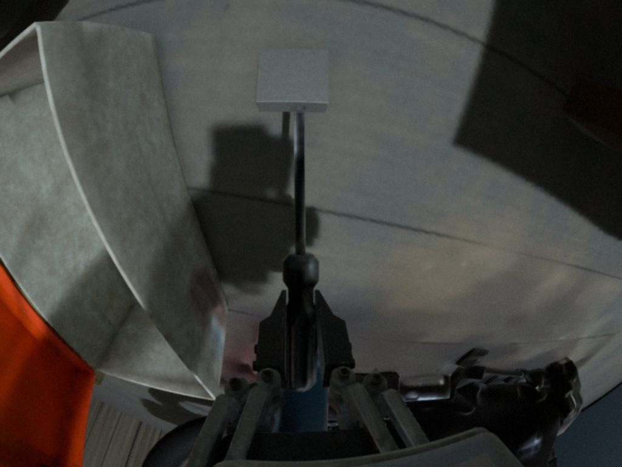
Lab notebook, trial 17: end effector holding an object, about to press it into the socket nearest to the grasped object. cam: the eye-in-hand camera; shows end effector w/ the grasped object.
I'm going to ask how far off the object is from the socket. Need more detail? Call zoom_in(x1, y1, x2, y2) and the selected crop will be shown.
zoom_in(250, 80, 350, 180)
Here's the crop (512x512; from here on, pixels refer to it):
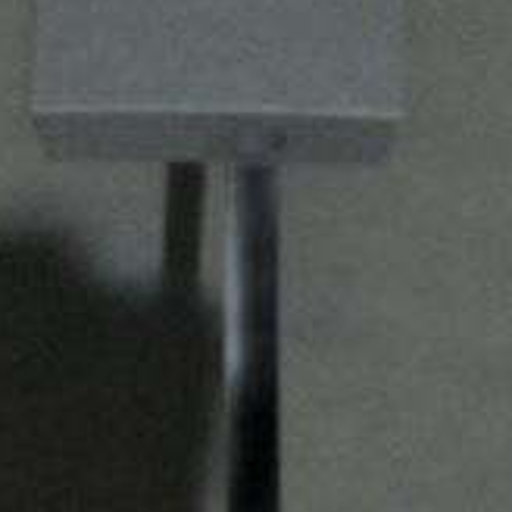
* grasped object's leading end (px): [252, 164]
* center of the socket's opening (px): [254, 140]
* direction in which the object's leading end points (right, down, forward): [0.01, -0.99, -0.15]
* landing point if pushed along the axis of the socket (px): [253, 147]
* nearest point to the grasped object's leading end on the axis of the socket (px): [253, 157]
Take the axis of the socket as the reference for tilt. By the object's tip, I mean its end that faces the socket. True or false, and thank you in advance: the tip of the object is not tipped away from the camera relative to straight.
True
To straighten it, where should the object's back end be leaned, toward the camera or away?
It should be leaned toward the camera.
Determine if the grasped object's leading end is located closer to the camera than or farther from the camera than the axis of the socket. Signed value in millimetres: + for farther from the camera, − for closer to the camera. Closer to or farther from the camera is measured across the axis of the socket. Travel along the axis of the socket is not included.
+2
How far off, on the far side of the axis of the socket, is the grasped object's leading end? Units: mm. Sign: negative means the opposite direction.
+2
